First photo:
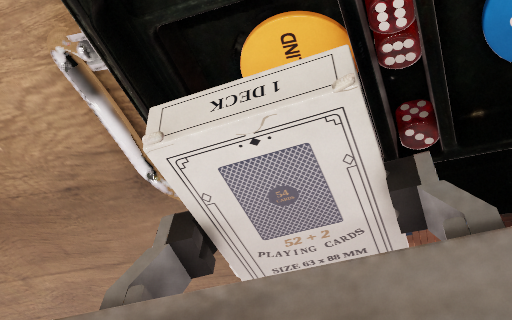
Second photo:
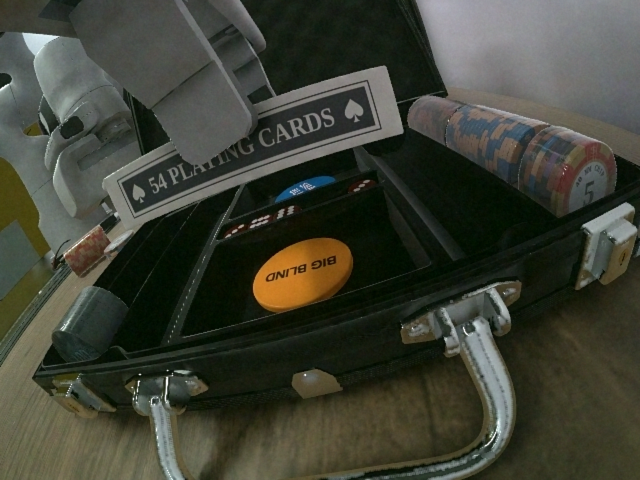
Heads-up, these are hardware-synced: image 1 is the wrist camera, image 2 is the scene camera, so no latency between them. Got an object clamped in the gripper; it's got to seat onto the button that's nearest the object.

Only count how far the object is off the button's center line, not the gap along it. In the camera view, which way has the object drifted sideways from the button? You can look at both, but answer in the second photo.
To the right
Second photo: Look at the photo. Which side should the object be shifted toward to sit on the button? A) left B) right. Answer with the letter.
A
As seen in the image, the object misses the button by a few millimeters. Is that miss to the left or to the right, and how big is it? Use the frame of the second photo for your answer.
To the right, 5 mm
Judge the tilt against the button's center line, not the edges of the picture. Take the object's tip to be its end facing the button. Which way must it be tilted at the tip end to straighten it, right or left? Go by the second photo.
right
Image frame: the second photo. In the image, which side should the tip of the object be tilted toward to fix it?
Right
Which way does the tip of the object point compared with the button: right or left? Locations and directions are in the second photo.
Left
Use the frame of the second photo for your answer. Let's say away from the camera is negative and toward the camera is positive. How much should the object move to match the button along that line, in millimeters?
-5 mm
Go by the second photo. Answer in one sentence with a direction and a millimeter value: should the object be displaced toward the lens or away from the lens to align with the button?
It should be displaced 5 mm away from the lens.
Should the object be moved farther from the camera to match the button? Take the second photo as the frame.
Yes
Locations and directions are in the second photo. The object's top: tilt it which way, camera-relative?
Toward the camera.
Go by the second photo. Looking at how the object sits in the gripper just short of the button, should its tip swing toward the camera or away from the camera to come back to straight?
Its tip should swing 5° away from the camera.
